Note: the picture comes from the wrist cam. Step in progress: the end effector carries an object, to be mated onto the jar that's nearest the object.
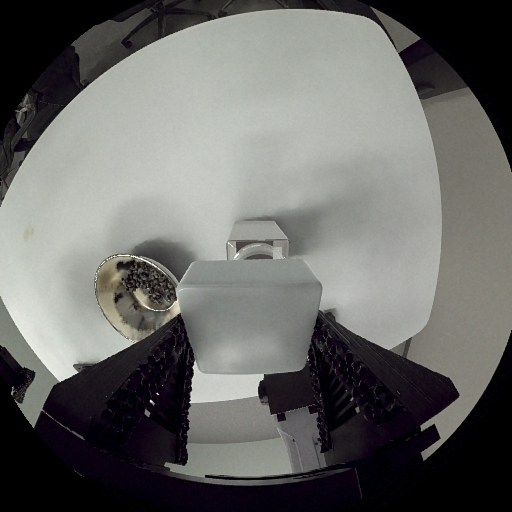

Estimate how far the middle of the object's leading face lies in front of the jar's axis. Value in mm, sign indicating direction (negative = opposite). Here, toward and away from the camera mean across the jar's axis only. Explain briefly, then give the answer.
Leading end at [249, 308], jar at [260, 279]
Gap along the axis ≈ 59.0 mm
Pushed straight on, it lands at [248, 266]
Its miss has a component of 13.5 px toward the viewer
Scale that way ≈ 1.08 px/mm
Offset = 13.5 / 1.08 = 12.5 mm
Final answer: 12.5

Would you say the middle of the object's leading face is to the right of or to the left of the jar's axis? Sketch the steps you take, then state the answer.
Leading end at [249, 308], jar at [260, 279]
Gap along the axis ≈ 59.0 mm
Pushed straight on, it lands at [248, 266]
Its miss has a component of 10.3 px to the left
Scale that way ≈ 1.19 px/mm
Offset = 10.3 / 1.19 = 8.7 mm
Final answer: left

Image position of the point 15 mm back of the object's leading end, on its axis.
[250, 327]

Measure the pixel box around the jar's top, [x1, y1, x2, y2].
[229, 250, 289, 304]

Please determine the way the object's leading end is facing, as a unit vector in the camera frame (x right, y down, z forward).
[-0.05, -0.37, 0.93]

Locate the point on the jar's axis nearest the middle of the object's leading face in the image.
[266, 324]

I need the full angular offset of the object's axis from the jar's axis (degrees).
2
